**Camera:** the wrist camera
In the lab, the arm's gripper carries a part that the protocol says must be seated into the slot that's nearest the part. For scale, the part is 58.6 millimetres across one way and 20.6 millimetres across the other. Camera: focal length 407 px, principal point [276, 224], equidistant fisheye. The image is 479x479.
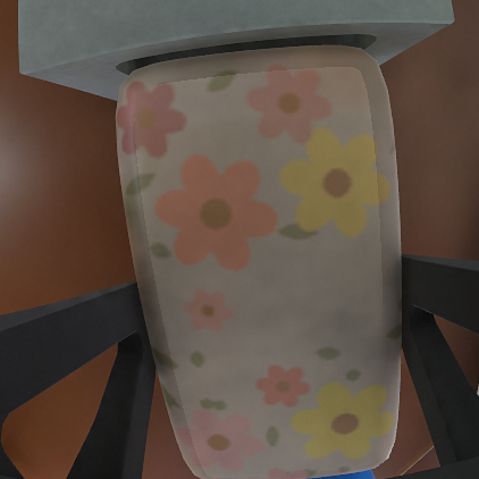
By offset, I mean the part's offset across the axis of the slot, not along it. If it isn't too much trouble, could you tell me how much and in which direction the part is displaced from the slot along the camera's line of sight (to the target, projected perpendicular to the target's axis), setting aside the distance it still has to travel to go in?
6.0 mm toward the camera

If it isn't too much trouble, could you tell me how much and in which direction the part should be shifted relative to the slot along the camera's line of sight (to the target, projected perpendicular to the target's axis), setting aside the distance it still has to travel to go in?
6.0 mm away from the camera

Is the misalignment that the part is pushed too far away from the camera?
No
